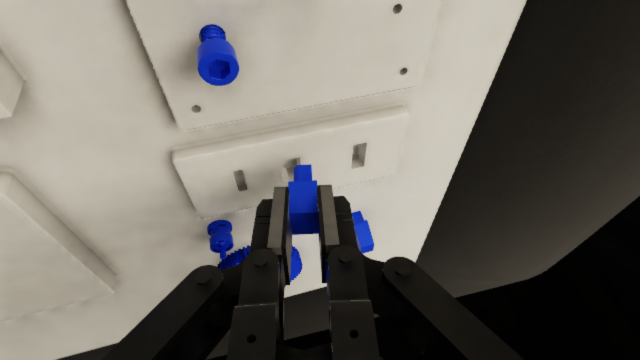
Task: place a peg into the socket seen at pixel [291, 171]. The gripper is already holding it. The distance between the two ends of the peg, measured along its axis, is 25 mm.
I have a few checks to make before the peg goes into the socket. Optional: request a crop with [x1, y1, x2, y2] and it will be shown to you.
[190, 70, 400, 280]
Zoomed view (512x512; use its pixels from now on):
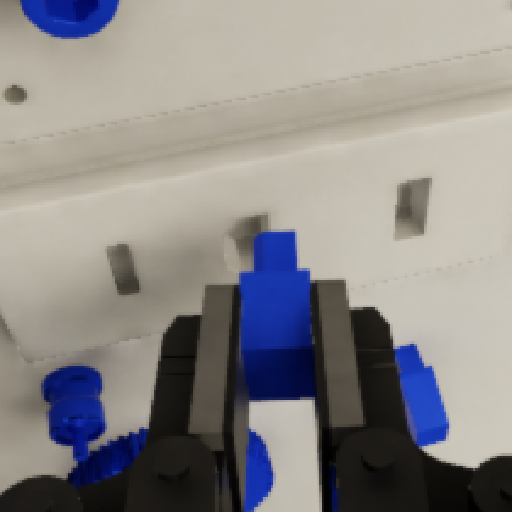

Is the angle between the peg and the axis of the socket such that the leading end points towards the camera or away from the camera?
towards

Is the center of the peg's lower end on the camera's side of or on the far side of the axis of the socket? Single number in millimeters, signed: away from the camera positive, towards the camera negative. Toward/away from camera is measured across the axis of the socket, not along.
-15

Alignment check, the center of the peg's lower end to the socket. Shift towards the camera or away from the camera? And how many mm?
away, 15 mm

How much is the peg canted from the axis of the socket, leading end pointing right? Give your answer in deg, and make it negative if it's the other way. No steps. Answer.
13.6

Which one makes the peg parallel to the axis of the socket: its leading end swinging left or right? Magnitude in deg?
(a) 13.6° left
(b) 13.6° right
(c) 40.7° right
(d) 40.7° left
a

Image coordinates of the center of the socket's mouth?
(247, 246)

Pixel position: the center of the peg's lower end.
(276, 255)

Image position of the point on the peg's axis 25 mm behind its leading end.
(279, 373)

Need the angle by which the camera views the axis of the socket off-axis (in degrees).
50.4°

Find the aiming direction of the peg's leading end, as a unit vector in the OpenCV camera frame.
[-0.04, -0.84, 0.54]

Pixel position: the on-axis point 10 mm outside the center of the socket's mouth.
(258, 282)

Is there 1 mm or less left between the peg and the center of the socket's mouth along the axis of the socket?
no

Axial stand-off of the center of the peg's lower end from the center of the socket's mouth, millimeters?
17 mm

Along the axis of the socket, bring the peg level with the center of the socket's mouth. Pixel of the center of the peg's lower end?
(256, 193)

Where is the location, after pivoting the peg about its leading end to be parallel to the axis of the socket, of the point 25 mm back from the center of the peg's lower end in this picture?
(310, 361)
